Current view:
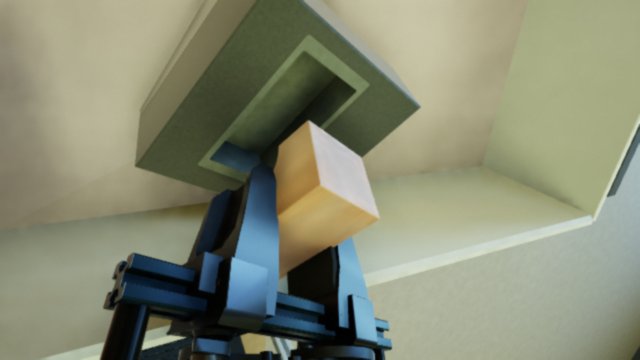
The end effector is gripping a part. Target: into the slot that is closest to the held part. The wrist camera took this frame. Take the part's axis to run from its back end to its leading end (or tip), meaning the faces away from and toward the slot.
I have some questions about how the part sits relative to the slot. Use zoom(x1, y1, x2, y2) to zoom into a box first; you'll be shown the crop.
zoom(110, 30, 420, 340)
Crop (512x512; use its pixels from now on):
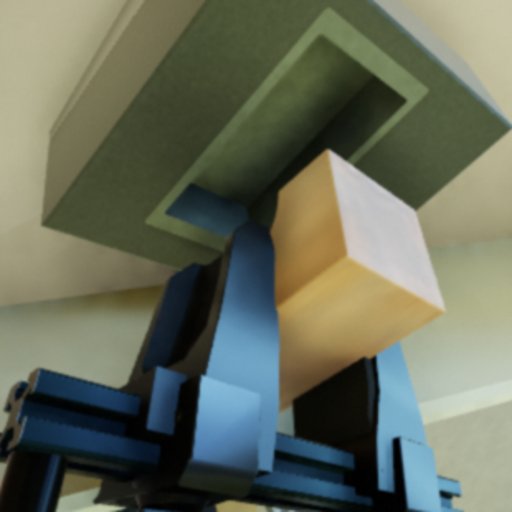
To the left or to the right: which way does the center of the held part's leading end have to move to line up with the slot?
Right
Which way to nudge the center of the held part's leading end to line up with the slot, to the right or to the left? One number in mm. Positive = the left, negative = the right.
-6.2
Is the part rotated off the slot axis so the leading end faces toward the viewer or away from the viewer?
Away
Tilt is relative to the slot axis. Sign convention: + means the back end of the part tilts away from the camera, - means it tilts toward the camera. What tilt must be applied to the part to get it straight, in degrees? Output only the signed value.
+2
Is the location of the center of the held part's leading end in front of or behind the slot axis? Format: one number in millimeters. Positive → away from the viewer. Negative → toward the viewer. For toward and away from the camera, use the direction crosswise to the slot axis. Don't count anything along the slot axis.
+10.0
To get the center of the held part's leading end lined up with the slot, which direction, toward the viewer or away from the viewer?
Toward
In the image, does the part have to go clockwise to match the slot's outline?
No.
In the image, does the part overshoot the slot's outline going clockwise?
Yes.
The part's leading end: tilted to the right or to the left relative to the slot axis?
Right
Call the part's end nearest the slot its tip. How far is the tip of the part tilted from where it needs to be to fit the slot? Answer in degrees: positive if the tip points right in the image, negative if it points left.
+7°
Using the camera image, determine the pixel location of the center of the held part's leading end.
[283, 253]
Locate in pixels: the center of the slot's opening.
[283, 158]
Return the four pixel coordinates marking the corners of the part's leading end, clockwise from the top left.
[160, 293], [327, 146], [415, 209], [251, 329]
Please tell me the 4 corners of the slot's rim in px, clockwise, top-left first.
[320, 32], [408, 100], [256, 249], [163, 213]
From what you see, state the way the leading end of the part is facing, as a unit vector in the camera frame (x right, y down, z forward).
[-0.14, -0.75, 0.65]
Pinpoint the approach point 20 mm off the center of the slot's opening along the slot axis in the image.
[299, 213]
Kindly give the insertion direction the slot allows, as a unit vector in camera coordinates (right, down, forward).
[-0.26, -0.74, 0.62]
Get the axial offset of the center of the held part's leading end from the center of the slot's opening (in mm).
21.8
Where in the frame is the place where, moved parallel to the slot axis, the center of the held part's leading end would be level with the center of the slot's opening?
[267, 192]
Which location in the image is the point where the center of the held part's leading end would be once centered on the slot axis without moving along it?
[301, 219]
